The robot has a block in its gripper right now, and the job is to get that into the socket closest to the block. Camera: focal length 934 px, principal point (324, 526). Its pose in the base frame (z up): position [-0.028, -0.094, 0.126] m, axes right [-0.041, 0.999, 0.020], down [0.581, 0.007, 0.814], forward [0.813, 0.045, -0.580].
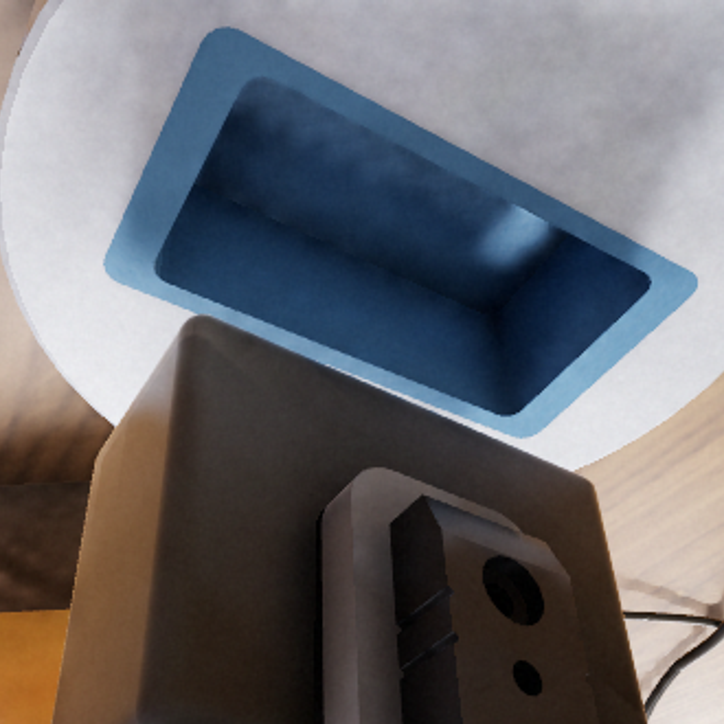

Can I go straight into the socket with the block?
Not yet. Roll the block 2° counterclockwise, as seen from its rear end. Move the block 8.6 mm right and 10.9 mm closer to the camera. Then guide it straight in.
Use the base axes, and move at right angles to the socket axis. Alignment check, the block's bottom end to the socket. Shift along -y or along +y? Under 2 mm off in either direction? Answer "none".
+y
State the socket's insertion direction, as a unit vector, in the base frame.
[0.00, 0.00, -1.00]
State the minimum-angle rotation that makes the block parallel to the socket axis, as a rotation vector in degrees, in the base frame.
[-1, 0, 0]
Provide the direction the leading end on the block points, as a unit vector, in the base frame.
[-0.01, 0.01, -1.00]
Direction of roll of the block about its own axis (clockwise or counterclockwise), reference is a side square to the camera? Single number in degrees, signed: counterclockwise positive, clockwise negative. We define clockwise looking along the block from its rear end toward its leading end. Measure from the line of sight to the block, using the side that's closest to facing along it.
-34
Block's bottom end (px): (351, 464)
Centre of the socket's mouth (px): (406, 277)
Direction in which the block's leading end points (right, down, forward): [-0.01, -0.82, 0.57]
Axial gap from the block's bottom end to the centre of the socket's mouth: 21.0 mm
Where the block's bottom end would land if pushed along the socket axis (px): (345, 346)
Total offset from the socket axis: 13.9 mm
